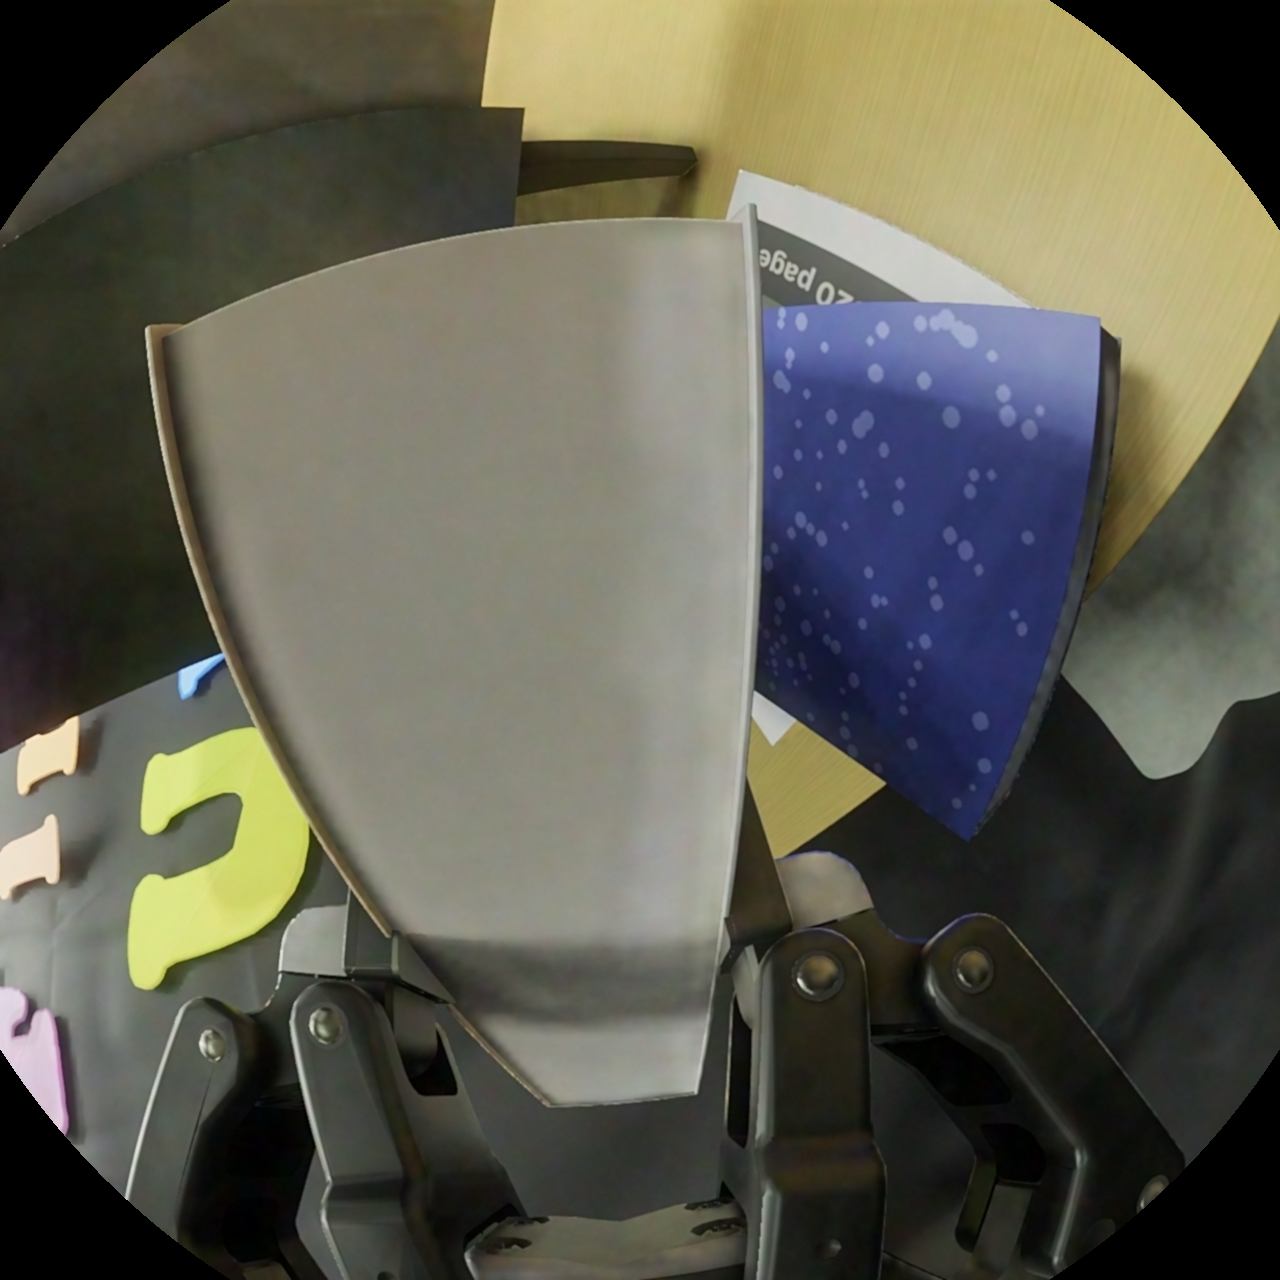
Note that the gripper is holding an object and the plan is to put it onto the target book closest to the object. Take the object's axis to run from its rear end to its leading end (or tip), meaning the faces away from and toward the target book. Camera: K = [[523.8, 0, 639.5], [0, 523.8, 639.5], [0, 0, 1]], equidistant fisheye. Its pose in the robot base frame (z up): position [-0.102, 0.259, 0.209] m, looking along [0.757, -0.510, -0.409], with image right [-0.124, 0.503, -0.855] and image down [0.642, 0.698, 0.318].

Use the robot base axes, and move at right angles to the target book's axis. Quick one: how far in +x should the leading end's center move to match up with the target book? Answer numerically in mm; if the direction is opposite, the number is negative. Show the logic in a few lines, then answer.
Move down in the image ≈ -15.1 mm, along [0.66, 0.75, 0.00]
Move away from the camera ≈ -0.7 mm, along [0.75, -0.66, 0.00]
x: -15.1 × 0.66 + -0.7 × 0.75 = -10.5 mm
So: -10.5

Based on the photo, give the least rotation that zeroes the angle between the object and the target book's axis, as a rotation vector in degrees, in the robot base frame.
[-23, -8, 0]

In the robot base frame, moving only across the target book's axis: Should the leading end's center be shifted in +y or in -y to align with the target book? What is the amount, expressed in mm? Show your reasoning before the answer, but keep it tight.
Move down in the image ≈ -15.1 mm, along [0.66, 0.75, 0.00]
Move away from the camera ≈ -0.7 mm, along [0.75, -0.66, 0.00]
y: -15.1 × 0.75 + -0.7 × -0.66 = -10.9 mm
So: -y, 10.9 mm

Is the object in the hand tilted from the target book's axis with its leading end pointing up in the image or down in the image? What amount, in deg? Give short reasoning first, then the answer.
Leading end at (630, 601)
30 mm back along its center line: (543, 610)
If it were straight, that would be at (549, 629)
The difference has a component of 19.1 px up in the image
At about 3.04 px/mm, that's 19.1 / 3.04 = 6.3 mm
Its rear end leans asin(6.3 / 30) = 12° that way, so its leading end points down in the image
So: Down, 12 degrees

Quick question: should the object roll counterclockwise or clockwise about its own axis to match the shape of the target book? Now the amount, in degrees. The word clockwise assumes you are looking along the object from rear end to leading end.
Clockwise, 1 degree

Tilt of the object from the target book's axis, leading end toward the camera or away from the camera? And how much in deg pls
Toward, 22 degrees

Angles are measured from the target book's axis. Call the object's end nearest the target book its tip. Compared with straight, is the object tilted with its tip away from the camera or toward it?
It's tilted with its tip toward the camera.

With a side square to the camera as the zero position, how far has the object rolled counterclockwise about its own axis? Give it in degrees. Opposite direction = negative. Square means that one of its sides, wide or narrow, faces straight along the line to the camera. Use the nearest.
-24

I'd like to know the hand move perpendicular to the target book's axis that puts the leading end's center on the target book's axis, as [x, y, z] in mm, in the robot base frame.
[-10.5, -10.9, 0.0]
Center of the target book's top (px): (756, 520)
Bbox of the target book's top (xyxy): [598, 315, 1101, 843]
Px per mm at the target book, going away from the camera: 1.6
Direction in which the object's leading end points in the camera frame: [0.99, -0.10, 0.07]
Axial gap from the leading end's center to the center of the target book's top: 62.7 mm
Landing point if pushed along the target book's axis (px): (766, 557)
